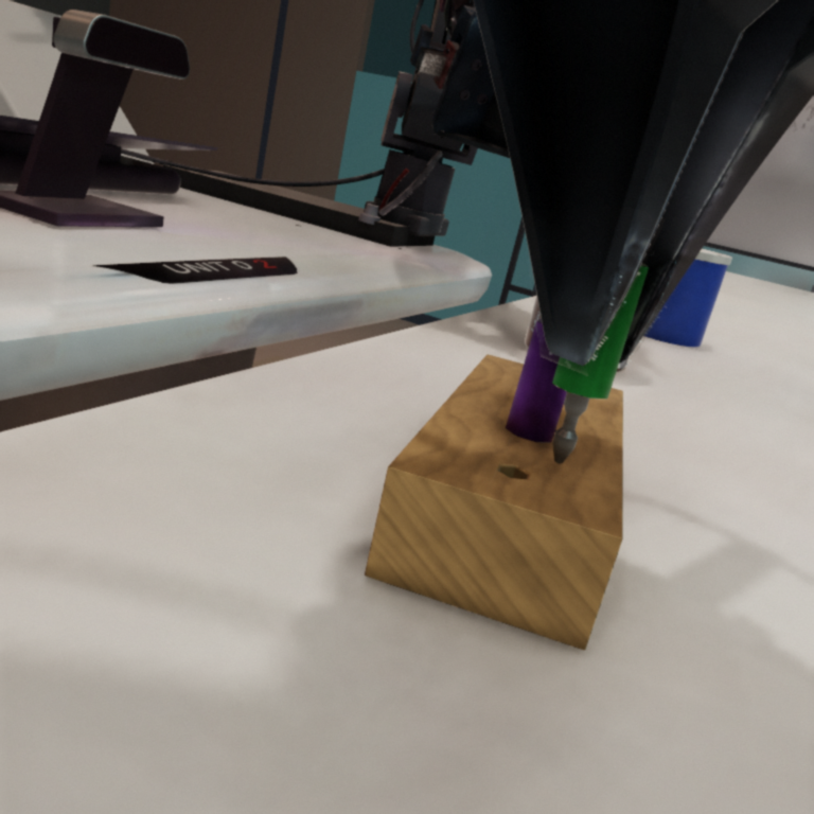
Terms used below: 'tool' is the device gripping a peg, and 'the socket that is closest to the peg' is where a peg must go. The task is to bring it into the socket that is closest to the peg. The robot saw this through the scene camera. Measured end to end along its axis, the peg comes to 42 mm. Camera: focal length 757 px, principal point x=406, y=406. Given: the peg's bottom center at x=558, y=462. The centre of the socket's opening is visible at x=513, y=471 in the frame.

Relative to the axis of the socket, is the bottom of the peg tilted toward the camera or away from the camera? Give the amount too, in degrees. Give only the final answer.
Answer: 1° toward
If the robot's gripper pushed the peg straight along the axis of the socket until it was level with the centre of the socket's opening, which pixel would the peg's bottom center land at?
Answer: x=554, y=473
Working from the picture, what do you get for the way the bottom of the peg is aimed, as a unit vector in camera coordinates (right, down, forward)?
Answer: [-0.21, 0.93, 0.30]
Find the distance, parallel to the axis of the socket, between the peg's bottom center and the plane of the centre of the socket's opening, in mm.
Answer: 3 mm
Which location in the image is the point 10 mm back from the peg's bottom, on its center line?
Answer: x=571, y=417
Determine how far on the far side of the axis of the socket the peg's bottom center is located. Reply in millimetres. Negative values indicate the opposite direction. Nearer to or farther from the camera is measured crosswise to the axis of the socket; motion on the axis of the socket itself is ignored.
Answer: 5
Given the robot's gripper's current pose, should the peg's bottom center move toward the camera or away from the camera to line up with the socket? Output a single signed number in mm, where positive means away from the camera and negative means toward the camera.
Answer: -5
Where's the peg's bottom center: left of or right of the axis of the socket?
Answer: Right
